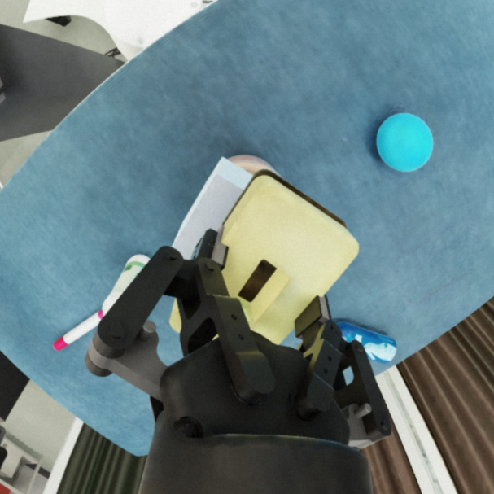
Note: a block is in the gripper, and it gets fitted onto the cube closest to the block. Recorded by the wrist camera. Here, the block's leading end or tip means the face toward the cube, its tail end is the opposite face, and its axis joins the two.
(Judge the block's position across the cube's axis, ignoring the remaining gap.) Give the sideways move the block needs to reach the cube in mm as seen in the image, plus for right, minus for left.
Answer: -14.4 mm

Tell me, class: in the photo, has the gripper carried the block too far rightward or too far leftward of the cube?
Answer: It has carried it too far rightward.

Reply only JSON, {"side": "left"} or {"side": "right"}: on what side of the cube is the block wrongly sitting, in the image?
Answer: {"side": "right"}

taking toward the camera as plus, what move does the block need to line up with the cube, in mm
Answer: +7.7 mm

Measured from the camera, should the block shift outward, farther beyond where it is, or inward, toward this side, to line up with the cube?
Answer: Inward
